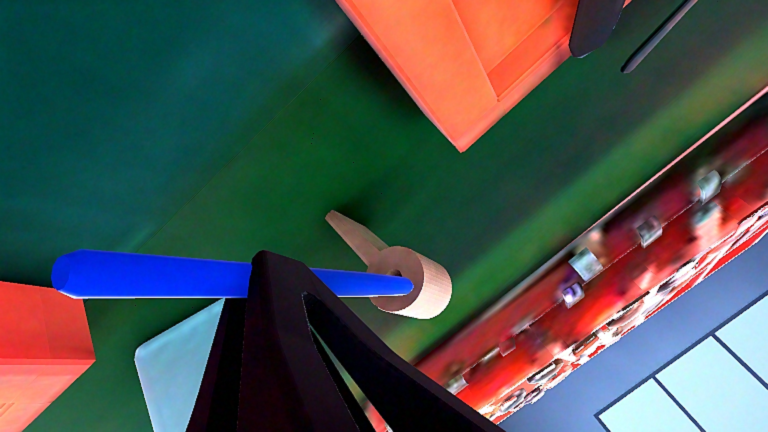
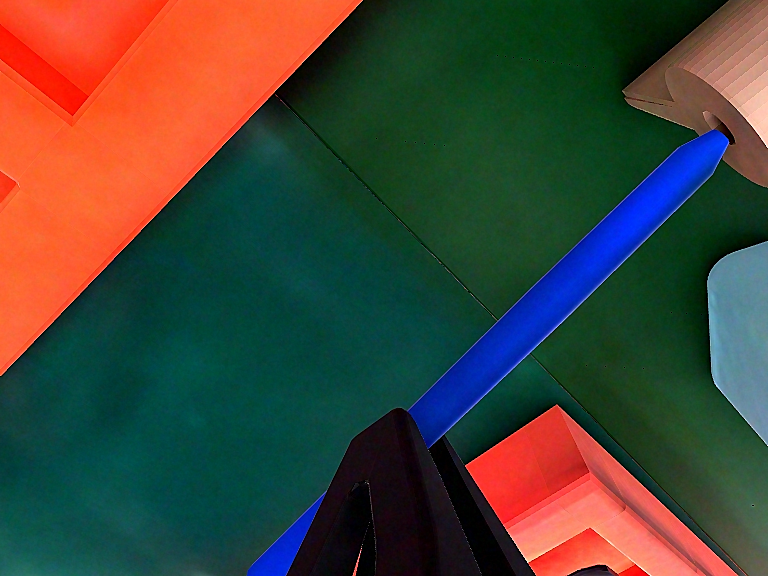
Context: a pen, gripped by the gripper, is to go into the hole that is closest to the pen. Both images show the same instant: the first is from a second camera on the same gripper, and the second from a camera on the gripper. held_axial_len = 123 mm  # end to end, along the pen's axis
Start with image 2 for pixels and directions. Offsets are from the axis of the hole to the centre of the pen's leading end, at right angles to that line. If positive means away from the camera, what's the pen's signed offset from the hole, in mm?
-9.3 mm
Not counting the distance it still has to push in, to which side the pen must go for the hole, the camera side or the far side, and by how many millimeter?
To the far side, 9.3 mm.
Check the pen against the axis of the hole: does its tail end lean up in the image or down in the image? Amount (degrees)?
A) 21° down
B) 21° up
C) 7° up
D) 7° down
D
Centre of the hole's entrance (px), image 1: (393, 278)
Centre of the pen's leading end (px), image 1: (409, 286)
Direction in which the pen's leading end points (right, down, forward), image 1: [0.49, 0.15, 0.86]
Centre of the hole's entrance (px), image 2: (719, 128)
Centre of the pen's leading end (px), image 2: (720, 135)
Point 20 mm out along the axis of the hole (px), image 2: (617, 206)
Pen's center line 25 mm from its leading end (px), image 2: (598, 254)
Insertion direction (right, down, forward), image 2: [0.73, -0.61, -0.31]
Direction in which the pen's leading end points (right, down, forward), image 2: [0.64, -0.71, -0.28]
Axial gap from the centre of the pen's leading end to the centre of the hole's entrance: 2.9 mm
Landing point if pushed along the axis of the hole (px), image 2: (737, 122)
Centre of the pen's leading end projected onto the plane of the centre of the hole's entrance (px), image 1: (413, 287)
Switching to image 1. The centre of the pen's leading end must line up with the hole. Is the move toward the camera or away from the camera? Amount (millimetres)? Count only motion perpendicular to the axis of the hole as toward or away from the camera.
9.4 mm away
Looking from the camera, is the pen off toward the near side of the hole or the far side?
Near side
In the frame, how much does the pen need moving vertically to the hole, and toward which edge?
0.8 mm, toward the top edge
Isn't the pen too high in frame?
No
